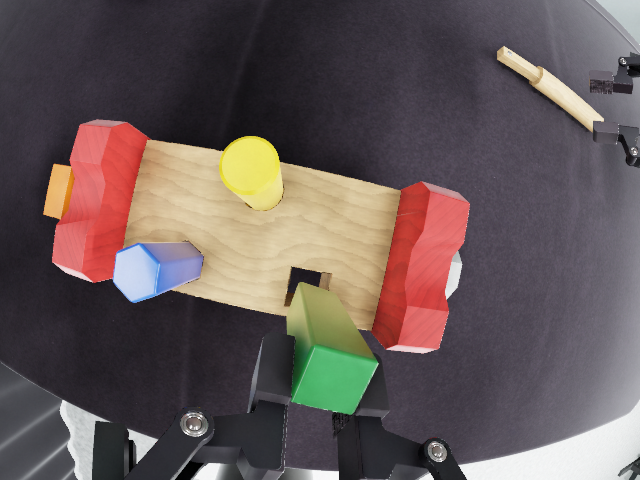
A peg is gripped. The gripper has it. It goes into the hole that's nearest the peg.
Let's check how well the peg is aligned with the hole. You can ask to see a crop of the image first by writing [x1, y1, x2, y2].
[260, 240, 430, 410]
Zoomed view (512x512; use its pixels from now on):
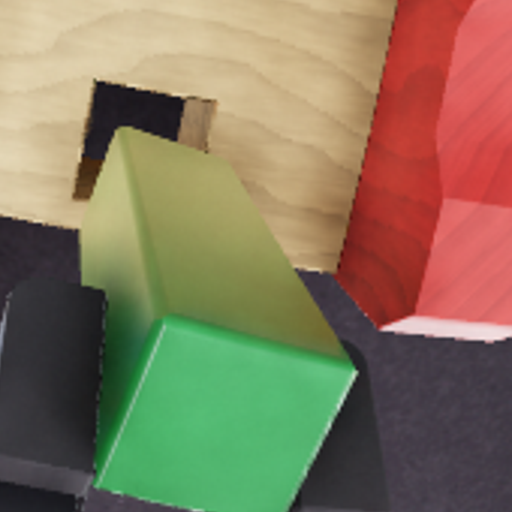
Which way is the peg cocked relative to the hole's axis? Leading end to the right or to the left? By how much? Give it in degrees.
1° left
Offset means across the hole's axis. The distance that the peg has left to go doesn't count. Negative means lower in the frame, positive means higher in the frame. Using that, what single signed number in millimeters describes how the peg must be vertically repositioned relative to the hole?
+5 mm
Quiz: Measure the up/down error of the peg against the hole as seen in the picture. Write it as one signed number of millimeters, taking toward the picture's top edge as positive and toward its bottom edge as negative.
-5 mm
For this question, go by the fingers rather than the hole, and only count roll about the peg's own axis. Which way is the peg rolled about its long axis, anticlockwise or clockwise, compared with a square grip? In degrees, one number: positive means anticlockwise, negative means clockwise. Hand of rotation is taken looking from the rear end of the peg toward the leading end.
-5
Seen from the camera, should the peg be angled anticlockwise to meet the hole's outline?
Yes
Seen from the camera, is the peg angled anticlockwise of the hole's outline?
No
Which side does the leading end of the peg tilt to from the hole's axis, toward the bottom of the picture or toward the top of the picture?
up
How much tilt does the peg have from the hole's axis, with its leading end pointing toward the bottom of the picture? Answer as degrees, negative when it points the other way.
-5
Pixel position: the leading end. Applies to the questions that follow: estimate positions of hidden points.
(154, 196)
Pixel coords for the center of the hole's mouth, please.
(144, 150)
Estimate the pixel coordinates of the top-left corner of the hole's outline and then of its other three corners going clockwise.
(96, 79), (216, 103), (190, 219), (72, 197)
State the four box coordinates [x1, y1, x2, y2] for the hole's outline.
[72, 79, 216, 219]
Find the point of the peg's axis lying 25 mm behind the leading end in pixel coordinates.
(177, 274)
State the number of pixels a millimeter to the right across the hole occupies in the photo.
7.8
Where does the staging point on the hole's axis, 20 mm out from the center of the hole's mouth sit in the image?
(155, 184)
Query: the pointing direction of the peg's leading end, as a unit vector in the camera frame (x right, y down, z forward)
[-0.11, -0.10, 0.99]
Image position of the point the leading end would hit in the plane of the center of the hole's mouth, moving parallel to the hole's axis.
(152, 187)
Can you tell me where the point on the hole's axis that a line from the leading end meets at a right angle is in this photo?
(146, 158)
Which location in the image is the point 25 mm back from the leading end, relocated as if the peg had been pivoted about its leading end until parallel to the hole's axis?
(173, 254)
